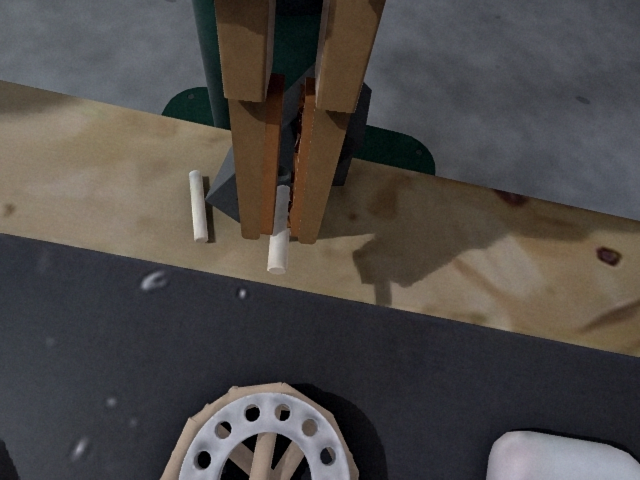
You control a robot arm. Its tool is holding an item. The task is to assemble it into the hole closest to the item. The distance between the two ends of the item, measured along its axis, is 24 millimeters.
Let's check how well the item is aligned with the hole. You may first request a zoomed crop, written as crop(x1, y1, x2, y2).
crop(230, 110, 410, 290)
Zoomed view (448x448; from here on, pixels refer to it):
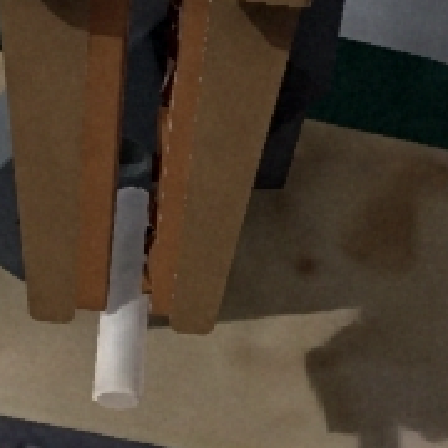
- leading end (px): [132, 199]
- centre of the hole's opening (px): [121, 157]
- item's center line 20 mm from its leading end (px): [119, 367]
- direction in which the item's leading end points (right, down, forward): [0.02, -0.88, 0.48]
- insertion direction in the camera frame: [0.17, -0.77, 0.62]
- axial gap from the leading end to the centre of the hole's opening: 8.9 mm
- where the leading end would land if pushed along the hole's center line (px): [150, 143]
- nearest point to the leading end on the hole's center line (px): [102, 211]
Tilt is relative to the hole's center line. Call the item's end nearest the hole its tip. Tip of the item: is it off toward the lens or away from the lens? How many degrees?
Toward the lens, 7°
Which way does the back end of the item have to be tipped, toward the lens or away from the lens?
Toward the lens
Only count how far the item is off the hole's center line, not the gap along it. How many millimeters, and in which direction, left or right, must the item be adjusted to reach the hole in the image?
2.6 mm, left
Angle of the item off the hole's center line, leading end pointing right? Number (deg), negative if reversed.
-11
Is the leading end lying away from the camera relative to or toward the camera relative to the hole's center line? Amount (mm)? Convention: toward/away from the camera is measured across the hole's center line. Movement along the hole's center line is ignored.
toward, 3.4 mm
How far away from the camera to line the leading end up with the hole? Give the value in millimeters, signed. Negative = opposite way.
3.4
